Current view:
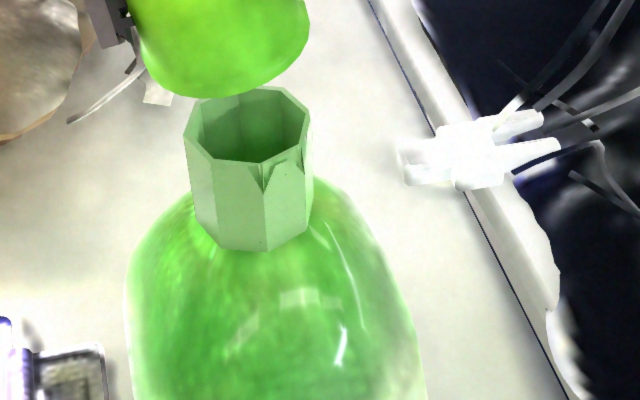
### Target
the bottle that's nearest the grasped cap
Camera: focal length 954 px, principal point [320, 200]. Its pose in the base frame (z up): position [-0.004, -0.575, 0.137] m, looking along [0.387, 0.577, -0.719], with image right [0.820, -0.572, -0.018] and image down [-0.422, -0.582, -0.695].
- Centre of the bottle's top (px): [248, 123]
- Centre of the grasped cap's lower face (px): [226, 39]
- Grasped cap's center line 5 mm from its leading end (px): [221, 21]
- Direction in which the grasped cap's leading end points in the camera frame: [0.15, 0.62, 0.77]
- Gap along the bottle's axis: 25.1 mm
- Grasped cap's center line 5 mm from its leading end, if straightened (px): [224, 20]
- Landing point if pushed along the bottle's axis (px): [236, 126]
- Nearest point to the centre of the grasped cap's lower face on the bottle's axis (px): [239, 36]

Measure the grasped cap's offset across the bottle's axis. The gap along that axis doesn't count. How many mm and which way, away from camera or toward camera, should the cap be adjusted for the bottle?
0.7 mm away from the camera.

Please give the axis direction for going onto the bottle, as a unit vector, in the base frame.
[0.00, 0.00, -1.00]

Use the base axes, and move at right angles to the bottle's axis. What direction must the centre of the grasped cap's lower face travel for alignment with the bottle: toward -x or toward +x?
+x

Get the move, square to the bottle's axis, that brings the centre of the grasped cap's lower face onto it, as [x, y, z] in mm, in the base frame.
[2.8, -0.7, 0.0]

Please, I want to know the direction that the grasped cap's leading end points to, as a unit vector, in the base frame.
[0.16, 0.00, -0.99]

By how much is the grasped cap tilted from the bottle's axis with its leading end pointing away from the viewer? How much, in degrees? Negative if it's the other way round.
4

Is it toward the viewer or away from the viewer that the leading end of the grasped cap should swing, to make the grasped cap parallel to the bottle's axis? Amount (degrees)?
4° toward

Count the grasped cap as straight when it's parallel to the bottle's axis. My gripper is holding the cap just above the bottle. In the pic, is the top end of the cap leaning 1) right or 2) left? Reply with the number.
2

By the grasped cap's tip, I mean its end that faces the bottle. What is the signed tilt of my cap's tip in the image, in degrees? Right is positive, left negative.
8°

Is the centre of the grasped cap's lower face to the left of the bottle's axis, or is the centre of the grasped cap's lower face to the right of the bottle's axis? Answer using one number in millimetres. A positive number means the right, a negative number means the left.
-2.9

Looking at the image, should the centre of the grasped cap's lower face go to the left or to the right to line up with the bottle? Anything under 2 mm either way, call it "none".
Right
